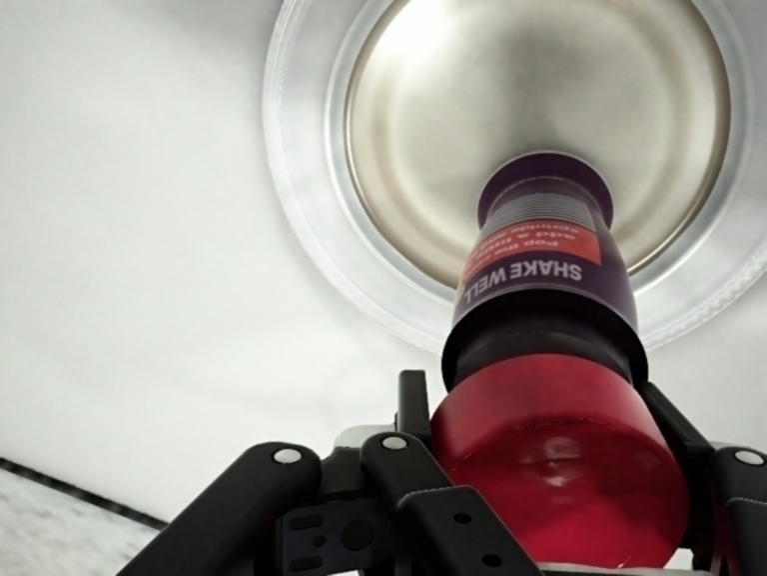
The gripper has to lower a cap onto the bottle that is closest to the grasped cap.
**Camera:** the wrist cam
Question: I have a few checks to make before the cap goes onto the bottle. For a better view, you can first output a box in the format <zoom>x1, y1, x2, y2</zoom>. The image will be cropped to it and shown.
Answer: <zoom>380, 216, 740, 576</zoom>
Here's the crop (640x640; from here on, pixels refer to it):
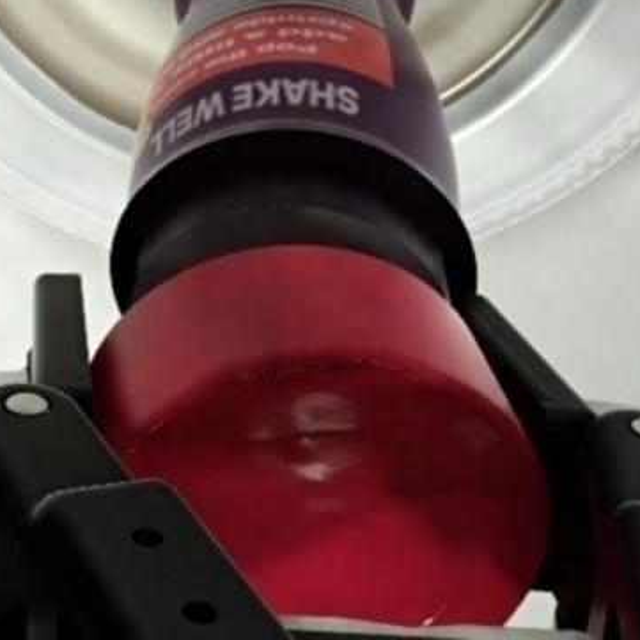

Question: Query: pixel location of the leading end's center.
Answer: [279, 418]

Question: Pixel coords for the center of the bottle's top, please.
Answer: [286, 335]

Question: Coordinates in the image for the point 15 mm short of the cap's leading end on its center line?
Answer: [303, 505]

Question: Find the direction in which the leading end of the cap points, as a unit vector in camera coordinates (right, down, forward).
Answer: [0.03, -0.42, 0.91]

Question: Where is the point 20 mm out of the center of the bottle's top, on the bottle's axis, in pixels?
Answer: [284, 447]

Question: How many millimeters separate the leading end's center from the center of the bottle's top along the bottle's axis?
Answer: 15 mm

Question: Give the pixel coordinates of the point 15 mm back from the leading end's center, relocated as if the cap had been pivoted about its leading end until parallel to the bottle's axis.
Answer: [277, 515]

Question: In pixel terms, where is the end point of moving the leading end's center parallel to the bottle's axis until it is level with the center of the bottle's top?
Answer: [281, 336]

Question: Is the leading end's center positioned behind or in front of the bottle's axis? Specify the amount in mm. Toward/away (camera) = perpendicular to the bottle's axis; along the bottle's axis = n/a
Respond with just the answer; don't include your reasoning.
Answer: 0 mm

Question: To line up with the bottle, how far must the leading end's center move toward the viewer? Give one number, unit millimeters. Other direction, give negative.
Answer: 0

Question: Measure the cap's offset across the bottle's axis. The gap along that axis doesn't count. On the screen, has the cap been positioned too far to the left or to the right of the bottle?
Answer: It has been positioned too far to the left.

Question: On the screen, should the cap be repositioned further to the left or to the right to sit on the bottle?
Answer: It should be repositioned further to the right.

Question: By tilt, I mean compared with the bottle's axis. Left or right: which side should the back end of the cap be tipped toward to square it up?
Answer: Left

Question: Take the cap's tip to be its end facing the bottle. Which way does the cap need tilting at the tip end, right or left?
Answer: Right

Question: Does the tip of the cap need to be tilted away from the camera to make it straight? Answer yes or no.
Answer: no

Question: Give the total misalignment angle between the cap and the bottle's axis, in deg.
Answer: 12
